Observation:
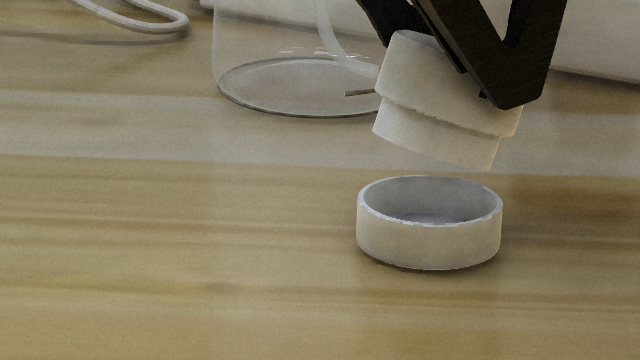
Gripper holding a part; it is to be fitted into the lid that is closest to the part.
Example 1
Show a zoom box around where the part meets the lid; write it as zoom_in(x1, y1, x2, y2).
zoom_in(240, 30, 510, 300)
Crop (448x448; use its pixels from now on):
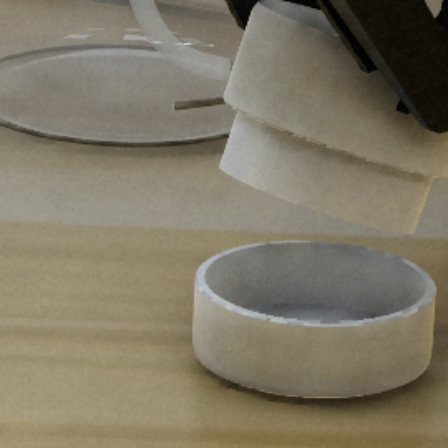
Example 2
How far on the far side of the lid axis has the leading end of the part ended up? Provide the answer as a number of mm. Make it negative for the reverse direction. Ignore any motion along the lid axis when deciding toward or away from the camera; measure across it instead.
6
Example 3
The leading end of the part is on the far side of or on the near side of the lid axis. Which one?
Far side
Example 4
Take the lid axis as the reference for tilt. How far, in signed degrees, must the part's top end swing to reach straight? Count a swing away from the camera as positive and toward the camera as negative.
-13°
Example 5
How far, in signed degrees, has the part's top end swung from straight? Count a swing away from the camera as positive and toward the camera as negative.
+13°
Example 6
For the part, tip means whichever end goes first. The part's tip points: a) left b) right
a
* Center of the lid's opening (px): (315, 280)
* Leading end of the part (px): (316, 198)
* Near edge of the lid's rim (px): (313, 321)
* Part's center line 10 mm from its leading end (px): (339, 131)
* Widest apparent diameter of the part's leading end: 206 px
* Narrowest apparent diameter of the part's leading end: 23 px
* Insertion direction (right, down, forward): [-0.03, 0.94, 0.34]
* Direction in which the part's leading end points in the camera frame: [-0.31, 0.94, 0.14]
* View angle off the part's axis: 83°
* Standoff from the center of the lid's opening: 10 mm
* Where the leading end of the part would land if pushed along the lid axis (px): (313, 266)
